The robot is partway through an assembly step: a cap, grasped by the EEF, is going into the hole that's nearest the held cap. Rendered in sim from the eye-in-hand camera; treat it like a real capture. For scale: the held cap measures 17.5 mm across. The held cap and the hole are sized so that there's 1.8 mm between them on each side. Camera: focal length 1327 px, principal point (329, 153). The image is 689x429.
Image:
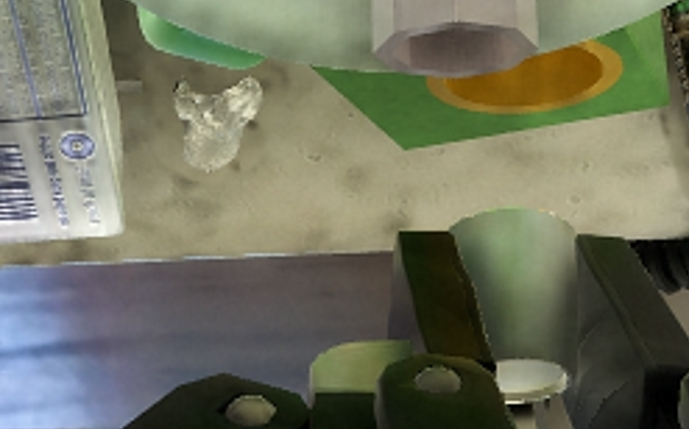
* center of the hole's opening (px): (523, 76)
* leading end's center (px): (508, 239)
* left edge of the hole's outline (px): (444, 81)
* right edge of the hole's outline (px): (604, 70)
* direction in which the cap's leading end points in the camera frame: [0.01, -0.84, 0.55]
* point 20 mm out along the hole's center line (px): (533, 217)
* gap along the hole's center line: 22.6 mm
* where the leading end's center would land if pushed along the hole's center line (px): (498, 79)
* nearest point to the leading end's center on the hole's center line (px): (534, 236)
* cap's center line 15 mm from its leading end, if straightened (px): (515, 354)
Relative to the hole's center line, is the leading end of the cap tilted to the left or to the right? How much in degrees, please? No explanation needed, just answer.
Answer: left, 1°
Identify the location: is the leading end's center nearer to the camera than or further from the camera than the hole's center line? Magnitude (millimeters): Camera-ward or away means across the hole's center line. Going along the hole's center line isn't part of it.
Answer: further, 0.5 mm
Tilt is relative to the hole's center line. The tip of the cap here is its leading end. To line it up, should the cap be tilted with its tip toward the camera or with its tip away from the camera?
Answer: Tilt it 12° with its tip toward the camera.
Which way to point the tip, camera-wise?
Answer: Toward the camera.
